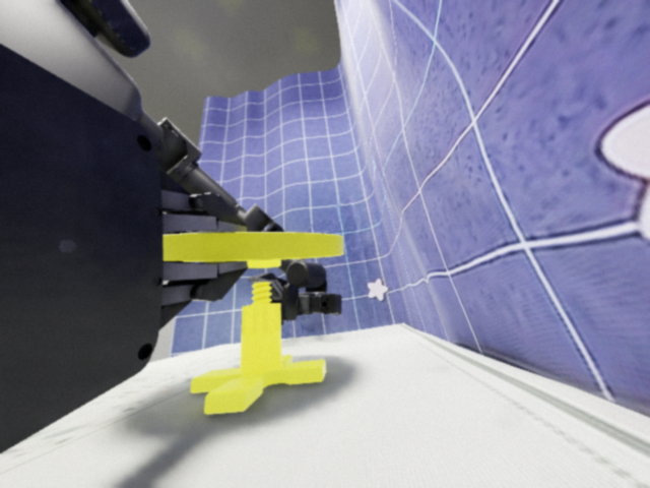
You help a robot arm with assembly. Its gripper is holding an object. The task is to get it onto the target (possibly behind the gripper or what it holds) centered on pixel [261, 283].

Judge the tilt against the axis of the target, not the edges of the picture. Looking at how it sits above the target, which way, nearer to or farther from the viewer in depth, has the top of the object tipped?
Toward the viewer
